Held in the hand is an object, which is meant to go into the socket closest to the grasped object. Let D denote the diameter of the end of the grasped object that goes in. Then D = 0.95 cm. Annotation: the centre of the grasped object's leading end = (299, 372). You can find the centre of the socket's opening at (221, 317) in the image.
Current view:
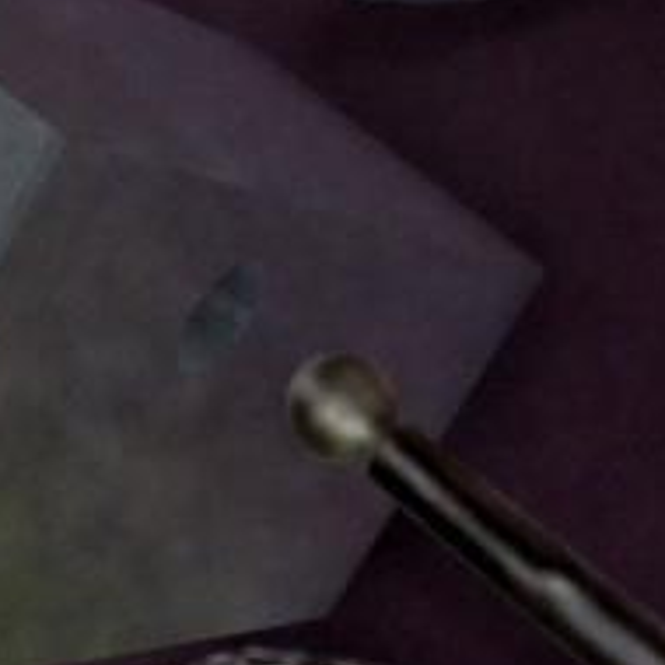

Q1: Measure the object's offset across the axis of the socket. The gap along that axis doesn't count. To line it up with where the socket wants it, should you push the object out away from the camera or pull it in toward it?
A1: Pull in
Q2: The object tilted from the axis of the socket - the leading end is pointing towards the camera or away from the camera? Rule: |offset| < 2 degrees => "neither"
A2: towards
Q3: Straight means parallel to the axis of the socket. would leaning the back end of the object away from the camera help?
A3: no
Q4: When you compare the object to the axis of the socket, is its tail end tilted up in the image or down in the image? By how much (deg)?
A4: down, 1 degree
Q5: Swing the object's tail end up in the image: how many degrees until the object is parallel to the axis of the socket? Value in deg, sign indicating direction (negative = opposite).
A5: 1
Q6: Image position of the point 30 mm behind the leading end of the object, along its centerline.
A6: (569, 590)
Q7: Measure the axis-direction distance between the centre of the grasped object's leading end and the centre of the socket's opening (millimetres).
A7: 7 mm
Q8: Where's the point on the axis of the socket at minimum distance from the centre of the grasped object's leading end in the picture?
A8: (287, 368)
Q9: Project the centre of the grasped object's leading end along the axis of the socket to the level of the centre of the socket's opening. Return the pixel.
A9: (234, 323)
